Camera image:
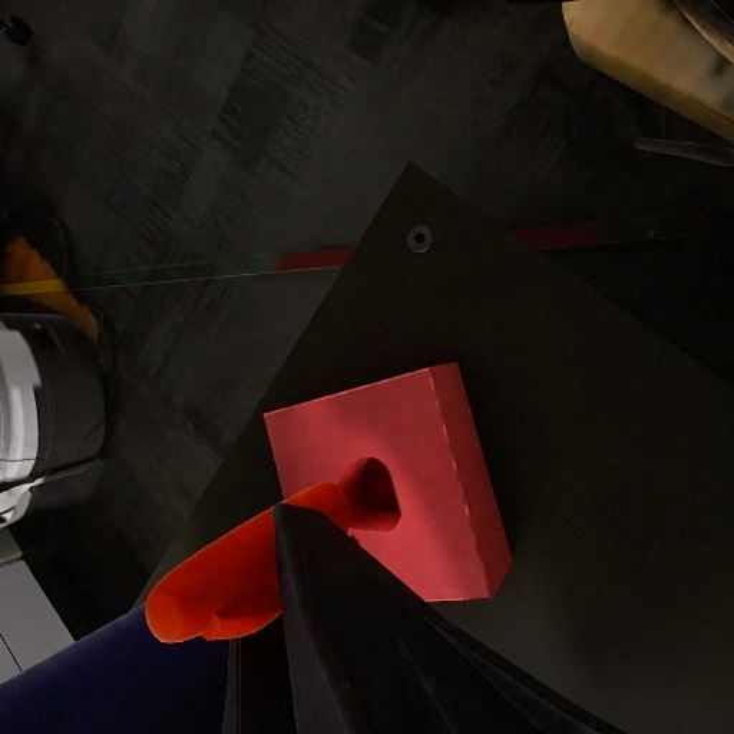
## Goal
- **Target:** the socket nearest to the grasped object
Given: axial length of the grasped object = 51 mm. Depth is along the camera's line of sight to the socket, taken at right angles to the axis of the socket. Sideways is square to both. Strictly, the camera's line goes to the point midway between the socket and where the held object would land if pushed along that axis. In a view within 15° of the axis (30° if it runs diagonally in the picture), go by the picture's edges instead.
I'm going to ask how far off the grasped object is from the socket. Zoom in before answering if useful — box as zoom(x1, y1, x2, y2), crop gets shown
zoom(80, 354, 460, 734)
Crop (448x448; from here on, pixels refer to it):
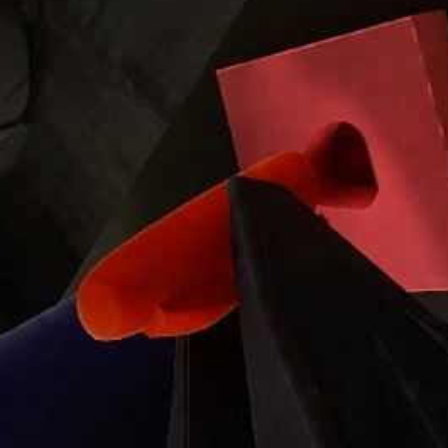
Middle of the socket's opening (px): [336, 167]
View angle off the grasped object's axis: 43°
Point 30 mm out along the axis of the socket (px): [270, 208]
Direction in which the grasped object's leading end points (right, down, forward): [0.53, -0.11, 0.84]
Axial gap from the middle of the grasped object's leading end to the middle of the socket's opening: 22.5 mm
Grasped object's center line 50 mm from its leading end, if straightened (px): [115, 305]
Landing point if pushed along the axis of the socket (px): [336, 167]
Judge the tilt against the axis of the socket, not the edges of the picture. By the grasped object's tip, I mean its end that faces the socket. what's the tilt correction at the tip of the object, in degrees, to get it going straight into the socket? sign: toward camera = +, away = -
-5°
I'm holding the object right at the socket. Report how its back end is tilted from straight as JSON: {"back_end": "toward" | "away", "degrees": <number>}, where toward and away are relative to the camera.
{"back_end": "away", "degrees": 5}
